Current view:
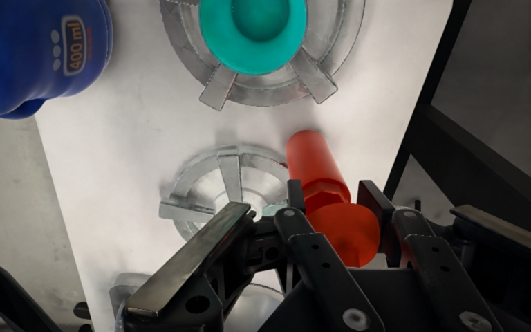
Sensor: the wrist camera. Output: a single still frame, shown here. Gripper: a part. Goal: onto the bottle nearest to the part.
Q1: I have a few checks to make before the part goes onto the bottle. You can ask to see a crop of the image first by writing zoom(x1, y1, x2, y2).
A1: zoom(200, 110, 410, 320)
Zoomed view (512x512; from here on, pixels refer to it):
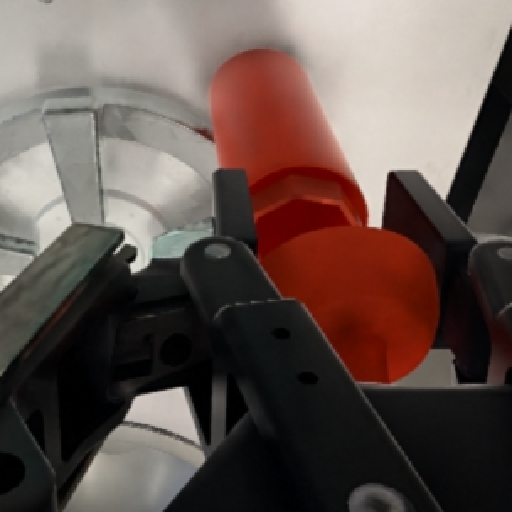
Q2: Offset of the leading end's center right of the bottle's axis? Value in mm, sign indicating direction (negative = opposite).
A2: 5.0
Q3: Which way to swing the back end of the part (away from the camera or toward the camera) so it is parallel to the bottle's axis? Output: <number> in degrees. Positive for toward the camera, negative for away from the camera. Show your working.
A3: If it were straight, the part would be seen about 43° from end-on
It's seen about 50° from end-on
Its back end leans 50 - 43 = 7° away from the camera, so its leading end points toward the camera
=> 7
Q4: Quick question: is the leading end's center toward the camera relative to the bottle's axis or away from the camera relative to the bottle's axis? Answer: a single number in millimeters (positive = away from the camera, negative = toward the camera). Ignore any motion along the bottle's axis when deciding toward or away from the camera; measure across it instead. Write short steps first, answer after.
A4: Leading end at (337, 292), bottle at (302, 243)
Gap along the axis ≈ 34.6 mm
Pushed straight on, it lands at (312, 188)
Its miss has a component of 52.0 px toward the camera
Scale that way ≈ 3.46 px/mm
Offset = 52.0 / 3.46 = 15.0 mm
=> -15.0
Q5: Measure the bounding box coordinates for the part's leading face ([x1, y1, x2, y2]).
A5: [243, 224, 434, 350]
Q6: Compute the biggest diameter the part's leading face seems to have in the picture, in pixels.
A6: 192 px
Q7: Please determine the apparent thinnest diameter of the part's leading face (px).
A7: 124 px
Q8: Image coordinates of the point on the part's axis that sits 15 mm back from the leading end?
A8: (353, 360)
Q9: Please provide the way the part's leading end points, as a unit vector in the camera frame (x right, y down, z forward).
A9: [0.01, -0.61, 0.79]
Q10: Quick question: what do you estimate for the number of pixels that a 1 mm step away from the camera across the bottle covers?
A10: 3.3
